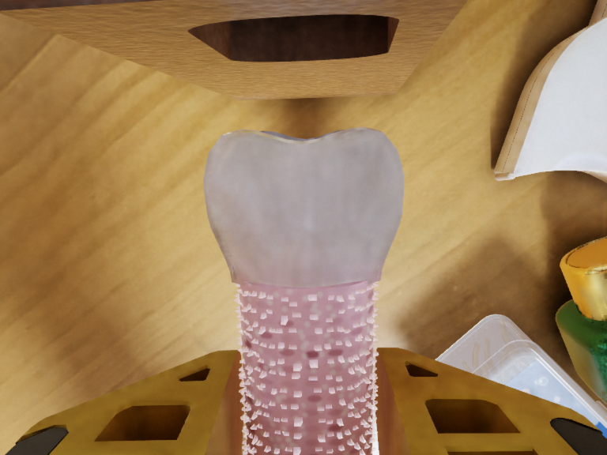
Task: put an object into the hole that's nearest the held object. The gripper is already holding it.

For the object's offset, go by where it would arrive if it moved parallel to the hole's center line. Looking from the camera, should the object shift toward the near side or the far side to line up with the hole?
Far side
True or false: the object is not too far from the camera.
True
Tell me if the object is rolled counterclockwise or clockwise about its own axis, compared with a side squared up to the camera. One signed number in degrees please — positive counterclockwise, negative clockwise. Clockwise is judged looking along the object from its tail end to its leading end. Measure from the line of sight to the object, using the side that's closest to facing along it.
1
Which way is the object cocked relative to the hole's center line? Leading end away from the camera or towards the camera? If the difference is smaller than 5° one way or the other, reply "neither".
neither
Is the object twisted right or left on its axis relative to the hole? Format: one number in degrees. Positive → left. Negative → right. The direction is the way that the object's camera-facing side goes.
-5
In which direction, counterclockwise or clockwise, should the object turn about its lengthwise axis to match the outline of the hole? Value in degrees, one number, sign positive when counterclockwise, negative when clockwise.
5
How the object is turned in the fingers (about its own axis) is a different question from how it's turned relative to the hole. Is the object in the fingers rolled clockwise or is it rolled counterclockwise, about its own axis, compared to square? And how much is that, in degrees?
1° counterclockwise
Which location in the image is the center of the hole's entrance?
(300, 43)
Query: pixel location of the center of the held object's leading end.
(304, 129)
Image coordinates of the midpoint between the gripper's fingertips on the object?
(308, 363)
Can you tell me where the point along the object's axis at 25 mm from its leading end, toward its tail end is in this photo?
(306, 276)
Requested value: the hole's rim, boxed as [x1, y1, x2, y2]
[192, 14, 398, 62]
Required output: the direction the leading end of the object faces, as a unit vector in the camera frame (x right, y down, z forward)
[-0.02, -0.98, -0.20]
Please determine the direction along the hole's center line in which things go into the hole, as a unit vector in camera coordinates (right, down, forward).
[-0.03, -0.98, -0.17]
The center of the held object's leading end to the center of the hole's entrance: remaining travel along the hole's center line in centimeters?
1.36 cm
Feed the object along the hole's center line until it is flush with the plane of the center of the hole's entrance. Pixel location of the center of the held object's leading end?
(302, 40)
